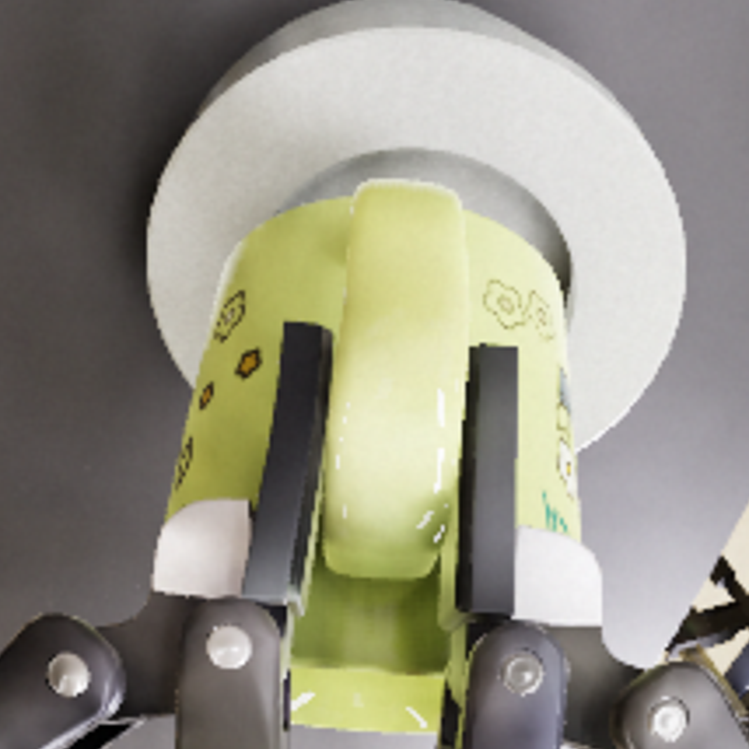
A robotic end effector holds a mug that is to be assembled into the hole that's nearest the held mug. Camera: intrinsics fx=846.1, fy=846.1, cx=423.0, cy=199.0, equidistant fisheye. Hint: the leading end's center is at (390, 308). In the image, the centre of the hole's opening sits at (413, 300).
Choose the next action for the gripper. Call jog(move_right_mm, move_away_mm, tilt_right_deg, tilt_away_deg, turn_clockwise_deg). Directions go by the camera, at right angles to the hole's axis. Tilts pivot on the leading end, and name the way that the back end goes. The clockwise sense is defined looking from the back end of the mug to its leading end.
jog(5.6, 8.3, -1, -22, 0)
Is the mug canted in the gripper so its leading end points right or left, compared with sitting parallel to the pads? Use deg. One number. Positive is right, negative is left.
0
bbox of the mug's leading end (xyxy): [222, 192, 561, 391]
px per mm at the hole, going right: 3.7
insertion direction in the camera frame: [0.03, -0.42, 0.91]
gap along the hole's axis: 0.0178 m
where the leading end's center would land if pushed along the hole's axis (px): (394, 271)
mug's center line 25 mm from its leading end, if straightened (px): (383, 368)
